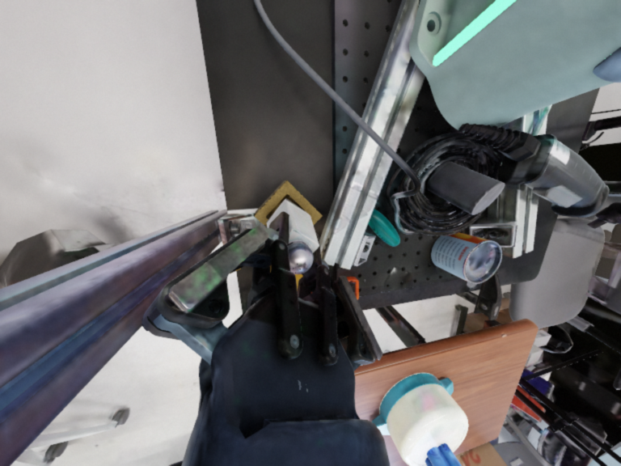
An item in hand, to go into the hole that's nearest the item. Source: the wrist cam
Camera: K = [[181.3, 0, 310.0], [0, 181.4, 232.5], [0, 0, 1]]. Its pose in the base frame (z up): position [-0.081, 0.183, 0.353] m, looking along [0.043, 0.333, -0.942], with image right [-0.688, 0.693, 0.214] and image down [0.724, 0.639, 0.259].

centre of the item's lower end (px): (288, 218)
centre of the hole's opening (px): (288, 216)
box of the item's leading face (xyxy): [265, 197, 311, 237]
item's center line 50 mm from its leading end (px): (294, 245)
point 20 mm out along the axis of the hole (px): (290, 219)
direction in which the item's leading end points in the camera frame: [-0.20, -0.52, 0.83]
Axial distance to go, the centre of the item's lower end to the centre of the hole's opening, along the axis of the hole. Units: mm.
Hard to tell when looking along the axis: about 0 to 19 mm. A side view would help.
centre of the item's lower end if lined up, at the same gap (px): (289, 217)
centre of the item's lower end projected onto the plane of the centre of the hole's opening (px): (288, 217)
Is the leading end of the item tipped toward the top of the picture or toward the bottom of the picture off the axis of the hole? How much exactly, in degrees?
up, 16°
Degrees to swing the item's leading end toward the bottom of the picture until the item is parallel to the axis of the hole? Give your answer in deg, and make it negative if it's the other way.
16
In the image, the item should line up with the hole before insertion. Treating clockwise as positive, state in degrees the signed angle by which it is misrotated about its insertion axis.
-6°
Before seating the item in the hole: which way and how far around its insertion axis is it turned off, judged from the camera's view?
counterclockwise 6°
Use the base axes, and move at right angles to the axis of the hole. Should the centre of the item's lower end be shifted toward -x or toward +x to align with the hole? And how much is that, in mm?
-x, 0.9 mm
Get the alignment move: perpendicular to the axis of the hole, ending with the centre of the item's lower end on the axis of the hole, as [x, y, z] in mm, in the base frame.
[-0.9, -0.5, 0.0]
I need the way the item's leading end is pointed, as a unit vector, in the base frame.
[-0.20, -0.19, -0.96]
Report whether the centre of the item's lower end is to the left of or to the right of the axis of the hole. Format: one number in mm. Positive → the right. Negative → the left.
-0.3
